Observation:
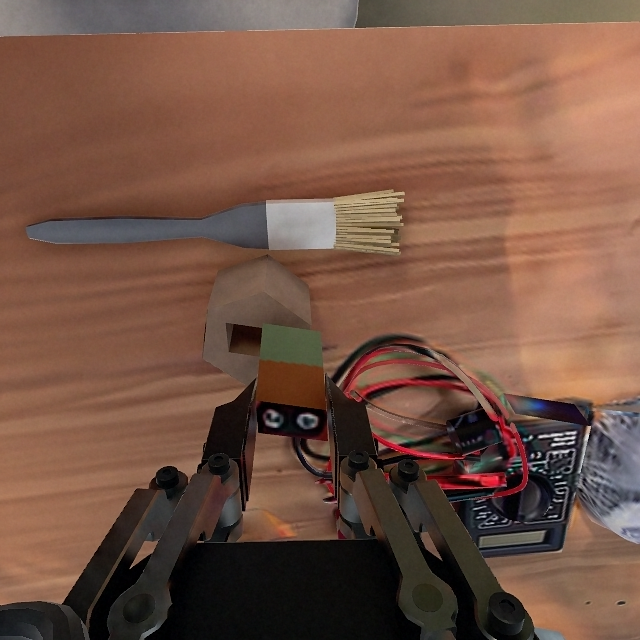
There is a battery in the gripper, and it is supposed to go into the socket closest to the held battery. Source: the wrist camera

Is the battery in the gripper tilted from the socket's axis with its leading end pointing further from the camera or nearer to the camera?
Nearer
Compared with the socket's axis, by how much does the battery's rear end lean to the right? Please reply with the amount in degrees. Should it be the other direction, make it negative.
0
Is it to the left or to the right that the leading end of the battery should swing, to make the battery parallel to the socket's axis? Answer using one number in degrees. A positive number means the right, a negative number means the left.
0
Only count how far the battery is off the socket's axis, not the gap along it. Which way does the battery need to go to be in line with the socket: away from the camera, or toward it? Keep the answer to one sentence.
It needs to go away from the camera.
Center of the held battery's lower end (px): (293, 342)
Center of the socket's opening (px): (255, 342)
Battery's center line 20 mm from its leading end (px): (293, 371)
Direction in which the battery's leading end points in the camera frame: [-0.04, -0.57, 0.82]
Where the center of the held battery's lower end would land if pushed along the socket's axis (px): (293, 326)
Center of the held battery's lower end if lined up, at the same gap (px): (254, 357)
